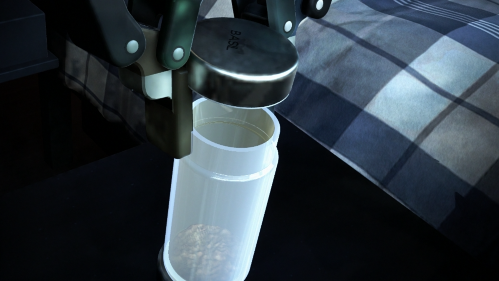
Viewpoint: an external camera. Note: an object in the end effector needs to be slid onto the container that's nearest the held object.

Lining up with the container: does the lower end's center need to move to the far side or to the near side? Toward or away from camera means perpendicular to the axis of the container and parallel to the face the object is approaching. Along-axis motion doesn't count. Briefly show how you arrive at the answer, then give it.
Lower end at [235, 75], container at [232, 120]
Gap along the axis ≈ 17.9 mm
Pushed straight on, it lands at [229, 113]
Its miss has a component of 6.4 px to the far side
Scale that way ≈ 1.41 px/mm
Offset = 6.4 / 1.41 = 4.5 mm
=> Near side
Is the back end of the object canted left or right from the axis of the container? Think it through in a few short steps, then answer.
Lower end at [235, 75]
10 mm back along its center line: [240, 52]
If it were straight, that would be at [239, 52]
The difference has a component of 1.0 px right
At about 2.68 px/mm, that's 1.0 / 2.68 = 0.4 mm
Its back end leans asin(0.4 / 10) = 2° that way, so its lower end points left
=> Right
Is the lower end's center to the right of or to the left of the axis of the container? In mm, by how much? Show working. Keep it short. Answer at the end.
Lower end at [235, 75], container at [232, 120]
Gap along the axis ≈ 17.9 mm
Pushed straight on, it lands at [229, 113]
Its miss has a component of 5.0 px left
Scale that way ≈ 2.5 px/mm
Offset = 5.0 / 2.5 = 2.0 mm
=> Left, 2.0 mm
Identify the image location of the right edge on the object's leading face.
[291, 87]
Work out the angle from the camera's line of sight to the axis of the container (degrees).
55°
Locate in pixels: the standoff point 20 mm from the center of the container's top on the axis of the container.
[240, 77]
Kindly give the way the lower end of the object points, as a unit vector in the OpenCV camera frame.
[-0.20, 0.77, 0.61]
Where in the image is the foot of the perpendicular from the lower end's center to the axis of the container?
[239, 82]
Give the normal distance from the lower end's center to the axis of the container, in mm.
5.0 mm
